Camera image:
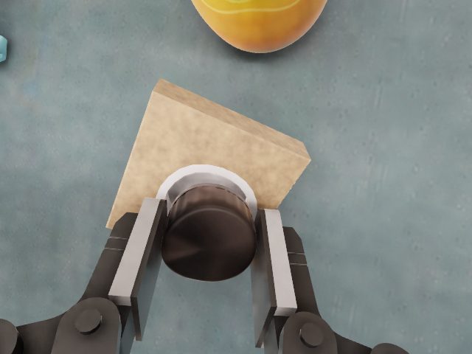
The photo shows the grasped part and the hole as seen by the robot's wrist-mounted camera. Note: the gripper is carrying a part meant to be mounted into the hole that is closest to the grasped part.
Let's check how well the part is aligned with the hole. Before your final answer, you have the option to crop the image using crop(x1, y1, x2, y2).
crop(140, 150, 300, 310)
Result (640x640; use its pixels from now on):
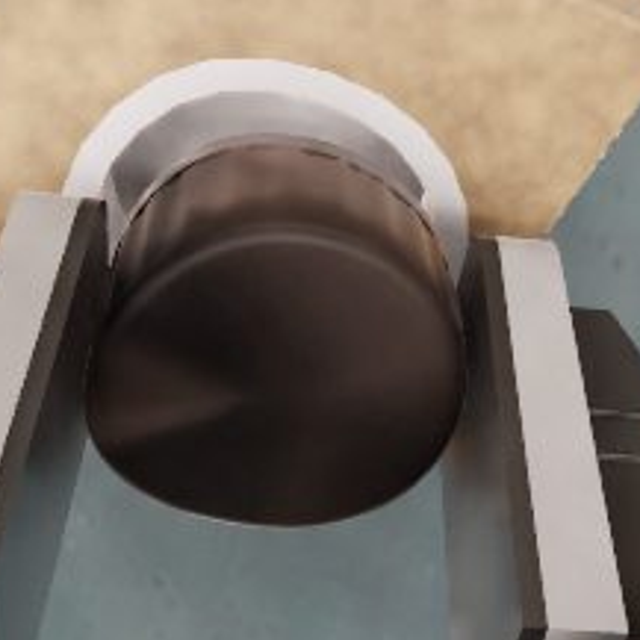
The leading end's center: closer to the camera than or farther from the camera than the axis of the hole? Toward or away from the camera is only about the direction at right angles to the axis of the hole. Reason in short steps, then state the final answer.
Leading end at (277, 287), hole at (261, 238)
Gap along the axis ≈ 6.1 mm
Pushed straight in, it lands at (280, 244)
Its miss has a component of 5.3 px farther from the camera
Scale that way ≈ 8.15 px/mm
Offset = 5.3 / 8.15 = 0.7 mm
Answer: Farther
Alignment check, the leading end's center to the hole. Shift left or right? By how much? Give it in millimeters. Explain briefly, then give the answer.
Leading end at (277, 287), hole at (261, 238)
Gap along the axis ≈ 6.1 mm
Pushed straight in, it lands at (280, 244)
Its miss has a component of 18.4 px right
Scale that way ≈ 10.55 px/mm
Offset = 18.4 / 10.55 = 1.7 mm
Answer: Left, 1.7 mm
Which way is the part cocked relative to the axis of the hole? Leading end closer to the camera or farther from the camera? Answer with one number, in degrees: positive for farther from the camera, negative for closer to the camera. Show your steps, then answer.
Leading end at (277, 287)
10 mm back along its center line: (275, 348)
If it were straight, that would be at (273, 366)
The difference has a component of 16.7 px closer to the camera
At about 8.62 px/mm, that's 16.7 / 8.62 = 1.9 mm
Its back end leans asin(1.9 / 10) = 11° that way, so its leading end points farther from the camera
Answer: 11
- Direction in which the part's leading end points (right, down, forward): [-0.06, -0.38, 0.92]
